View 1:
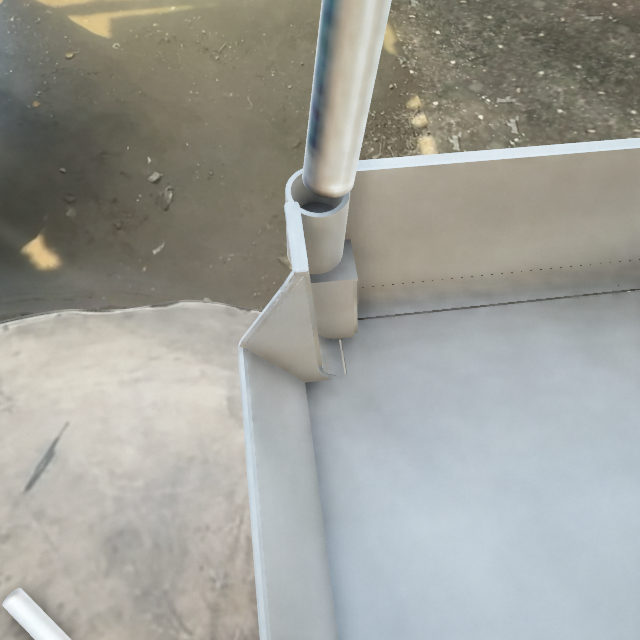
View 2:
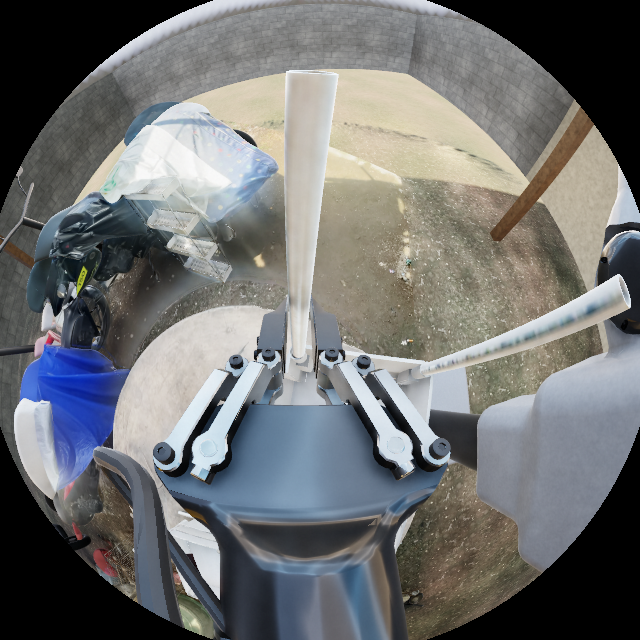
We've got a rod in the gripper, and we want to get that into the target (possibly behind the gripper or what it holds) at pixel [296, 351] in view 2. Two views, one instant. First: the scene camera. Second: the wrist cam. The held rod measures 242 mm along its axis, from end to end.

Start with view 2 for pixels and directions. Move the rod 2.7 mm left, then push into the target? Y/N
No. Tilt the rod's top 7.0 deg left and 7.7 deg toward the bottom of the picture, pivoting on its lower end. Then make that move, and push it straight in.
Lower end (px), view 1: [327, 180]
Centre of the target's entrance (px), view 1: [317, 190]
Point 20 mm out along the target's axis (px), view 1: [320, 138]
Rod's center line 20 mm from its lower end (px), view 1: [337, 117]
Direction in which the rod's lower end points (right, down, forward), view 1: [-0.11, 0.58, 0.81]
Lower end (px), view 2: [298, 351]
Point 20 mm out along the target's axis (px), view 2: [294, 348]
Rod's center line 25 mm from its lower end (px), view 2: [298, 344]
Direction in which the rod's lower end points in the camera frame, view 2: [-0.09, 0.42, 0.90]
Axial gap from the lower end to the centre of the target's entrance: 4.0 mm
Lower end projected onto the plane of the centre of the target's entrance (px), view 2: [298, 352]
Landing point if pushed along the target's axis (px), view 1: [327, 190]
